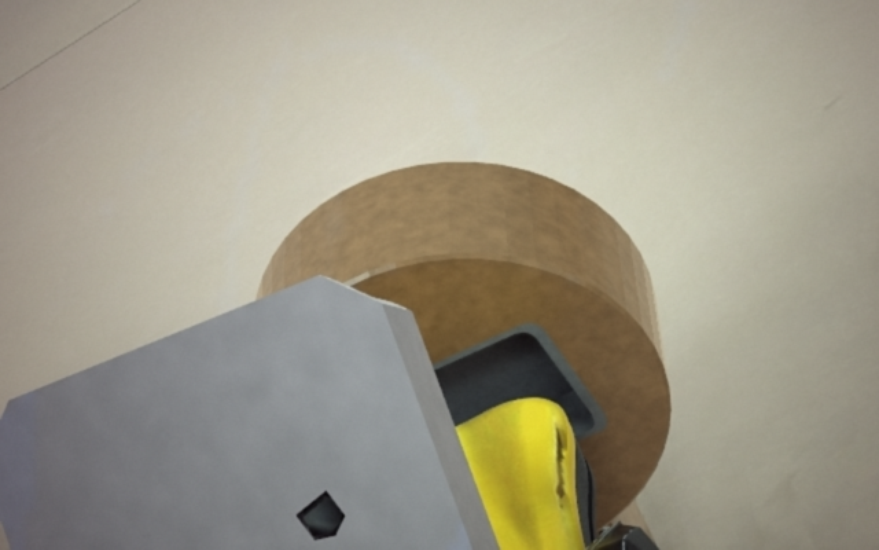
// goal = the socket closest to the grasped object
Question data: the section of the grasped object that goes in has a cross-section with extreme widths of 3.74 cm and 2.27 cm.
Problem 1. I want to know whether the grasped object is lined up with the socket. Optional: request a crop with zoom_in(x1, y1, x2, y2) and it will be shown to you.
zoom_in(280, 120, 710, 550)
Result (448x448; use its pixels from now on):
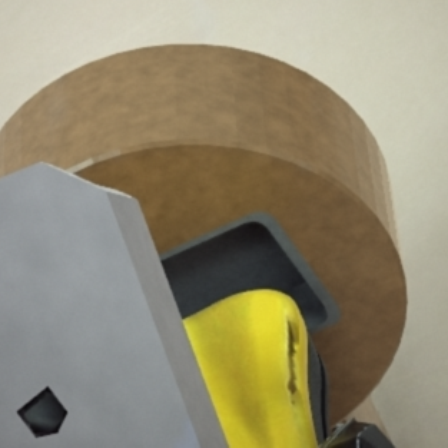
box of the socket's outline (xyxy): [43, 215, 332, 411]
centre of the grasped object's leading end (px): (189, 341)
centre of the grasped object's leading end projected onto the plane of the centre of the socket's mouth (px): (188, 315)
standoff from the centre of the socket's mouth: 6.1 mm
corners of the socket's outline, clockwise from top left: (43, 313), (261, 215), (332, 318), (119, 411)
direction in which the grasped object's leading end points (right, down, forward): [-0.20, -0.80, 0.57]
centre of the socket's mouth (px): (188, 316)
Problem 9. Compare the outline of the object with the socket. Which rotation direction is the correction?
Counterclockwise
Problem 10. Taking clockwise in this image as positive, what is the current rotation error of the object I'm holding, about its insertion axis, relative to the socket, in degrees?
+13°
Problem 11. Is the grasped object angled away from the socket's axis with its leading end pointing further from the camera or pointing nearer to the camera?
nearer
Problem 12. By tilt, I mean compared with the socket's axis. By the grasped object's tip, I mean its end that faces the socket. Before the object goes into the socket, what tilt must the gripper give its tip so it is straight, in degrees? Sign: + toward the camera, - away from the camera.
-17°
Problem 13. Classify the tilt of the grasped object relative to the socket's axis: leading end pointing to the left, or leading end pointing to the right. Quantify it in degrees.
left, 9°
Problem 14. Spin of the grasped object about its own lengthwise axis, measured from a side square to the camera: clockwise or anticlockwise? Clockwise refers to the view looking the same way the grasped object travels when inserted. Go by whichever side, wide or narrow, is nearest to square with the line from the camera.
anticlockwise
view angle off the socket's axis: 41°
